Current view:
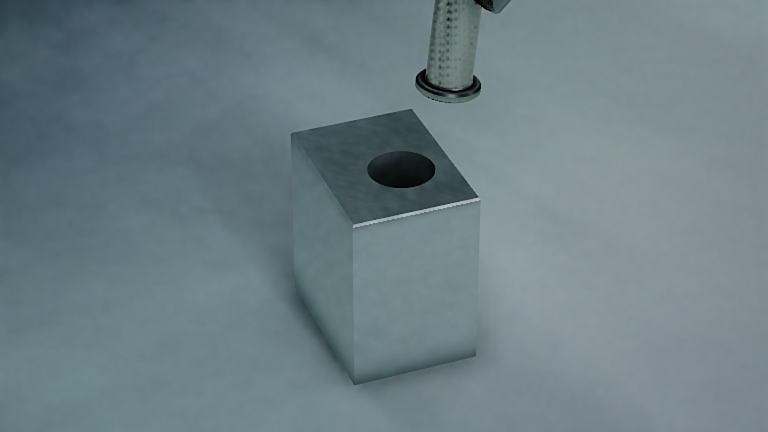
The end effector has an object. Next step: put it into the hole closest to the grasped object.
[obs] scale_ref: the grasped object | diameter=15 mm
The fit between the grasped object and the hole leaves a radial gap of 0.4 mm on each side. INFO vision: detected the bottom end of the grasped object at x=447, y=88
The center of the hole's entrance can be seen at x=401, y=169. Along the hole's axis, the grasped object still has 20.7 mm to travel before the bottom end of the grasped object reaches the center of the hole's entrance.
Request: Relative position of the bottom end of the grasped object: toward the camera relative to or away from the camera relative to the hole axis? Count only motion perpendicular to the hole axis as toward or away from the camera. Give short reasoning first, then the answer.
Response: Bottom at x=447, y=88, hole at x=401, y=169
Gap along the axis ≈ 20.7 mm
Pushed straight in, it lands at x=446, y=165
Its miss has a component of 4.7 px away from the camera
Scale that way ≈ 2.33 px/mm
Offset = 4.7 / 2.33 = 2.0 mm
=> away

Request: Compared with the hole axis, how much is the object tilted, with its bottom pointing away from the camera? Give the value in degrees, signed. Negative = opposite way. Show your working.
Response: If it were straight, the object would be seen about 59° from end-on
It's seen about 63° from end-on
Its back end leans 63 - 59 = 4° away from the camera, so its bottom points toward the camera
=> -4

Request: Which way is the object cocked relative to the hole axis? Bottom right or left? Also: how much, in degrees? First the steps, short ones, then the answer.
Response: Bottom at x=447, y=88
20 mm back along its center line: x=457, y=8
If it were straight, that would be at x=449, y=11
The difference has a component of 8.9 px right
At about 4.5 px/mm, that's 8.9 / 4.5 = 2.0 mm
Its back end leans asin(2.0 / 20) = 6° that way, so its bottom points left
=> left, 6°
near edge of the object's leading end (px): x=448, y=103
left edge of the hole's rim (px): x=367, y=169
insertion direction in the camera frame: [0.00, 0.83, 0.56]
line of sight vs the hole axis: 57°
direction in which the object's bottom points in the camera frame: [-0.10, 0.86, 0.50]
